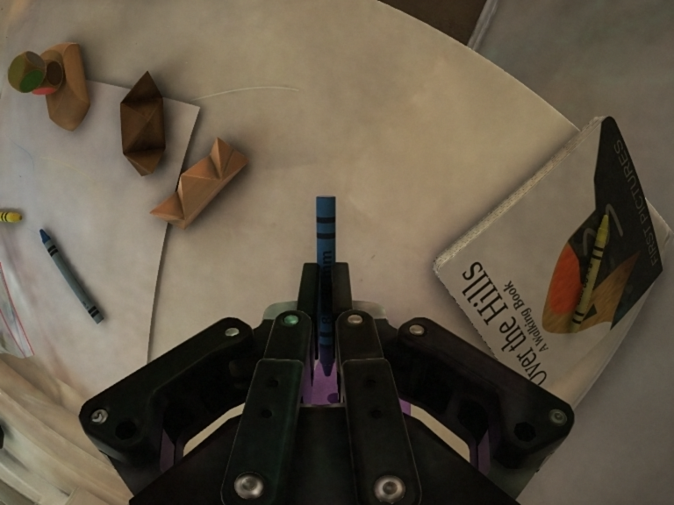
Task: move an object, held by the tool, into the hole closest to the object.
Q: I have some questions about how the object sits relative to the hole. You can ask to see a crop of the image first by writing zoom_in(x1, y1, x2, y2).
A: zoom_in(280, 340, 380, 440)
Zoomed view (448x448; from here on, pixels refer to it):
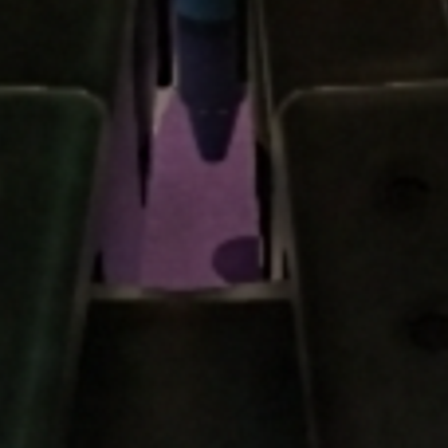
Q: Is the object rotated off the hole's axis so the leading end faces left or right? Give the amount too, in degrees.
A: right, 5.1°
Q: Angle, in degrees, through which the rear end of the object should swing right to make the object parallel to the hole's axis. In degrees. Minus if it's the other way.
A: 5.1
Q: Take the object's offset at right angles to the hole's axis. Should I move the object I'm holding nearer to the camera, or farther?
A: I should move it nearer.
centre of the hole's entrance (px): [253, 262]
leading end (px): [213, 160]
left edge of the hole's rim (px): [211, 258]
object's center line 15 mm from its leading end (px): [211, 46]
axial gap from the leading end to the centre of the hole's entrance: 8.3 mm
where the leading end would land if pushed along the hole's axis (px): [207, 217]
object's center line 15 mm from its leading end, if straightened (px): [224, 47]
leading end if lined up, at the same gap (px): [260, 205]
